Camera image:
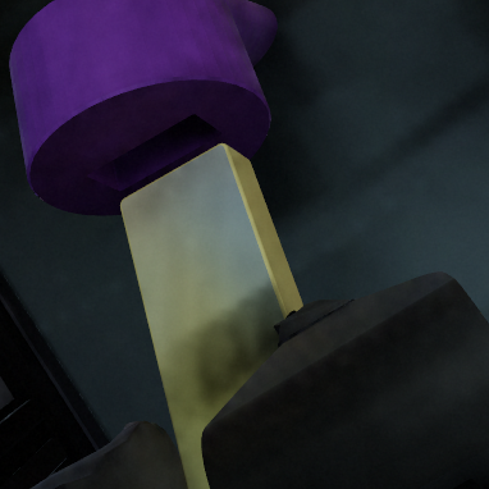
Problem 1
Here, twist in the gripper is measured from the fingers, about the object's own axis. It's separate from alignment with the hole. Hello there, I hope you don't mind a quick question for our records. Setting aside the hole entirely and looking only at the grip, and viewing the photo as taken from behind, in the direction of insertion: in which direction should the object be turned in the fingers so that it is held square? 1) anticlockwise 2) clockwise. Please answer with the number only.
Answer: 2
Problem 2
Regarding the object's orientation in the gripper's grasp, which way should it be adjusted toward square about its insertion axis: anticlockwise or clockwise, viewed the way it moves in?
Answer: Clockwise
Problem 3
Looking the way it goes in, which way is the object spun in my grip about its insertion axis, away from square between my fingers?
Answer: Counterclockwise
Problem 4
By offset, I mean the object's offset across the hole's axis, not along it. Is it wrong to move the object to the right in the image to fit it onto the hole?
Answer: Yes
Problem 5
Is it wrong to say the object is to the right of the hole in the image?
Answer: No
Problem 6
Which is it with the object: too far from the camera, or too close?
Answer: Too close to the camera, 3.5 mm.
